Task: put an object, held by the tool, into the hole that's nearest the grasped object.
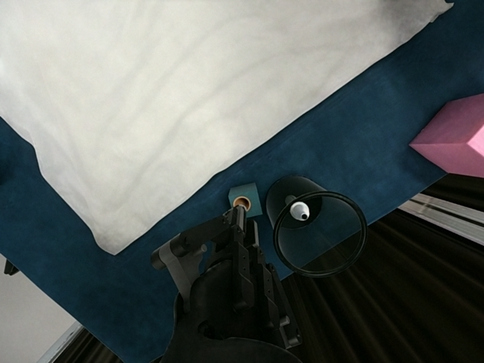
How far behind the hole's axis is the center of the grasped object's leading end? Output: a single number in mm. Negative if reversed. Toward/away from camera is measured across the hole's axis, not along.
5

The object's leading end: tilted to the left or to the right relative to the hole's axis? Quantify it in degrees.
Hard to tell from this view: somewhere between 34 deg left and 20 deg right. I'd look again from closer, or from another side.

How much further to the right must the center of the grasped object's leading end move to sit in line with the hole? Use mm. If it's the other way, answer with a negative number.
2

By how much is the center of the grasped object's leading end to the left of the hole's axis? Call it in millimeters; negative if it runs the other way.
2

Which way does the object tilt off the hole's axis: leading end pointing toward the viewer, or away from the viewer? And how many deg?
Can't tell exactly from this view: somewhere between 27 deg toward and 28 deg away. A closer look or another angle would help.
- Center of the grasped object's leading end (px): (240, 209)
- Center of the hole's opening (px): (241, 204)
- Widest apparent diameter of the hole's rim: 15 px
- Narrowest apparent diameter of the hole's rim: 14 px
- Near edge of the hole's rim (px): (242, 197)
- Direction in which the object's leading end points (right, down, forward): [0.03, -0.44, 0.90]
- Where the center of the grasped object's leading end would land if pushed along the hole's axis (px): (240, 208)
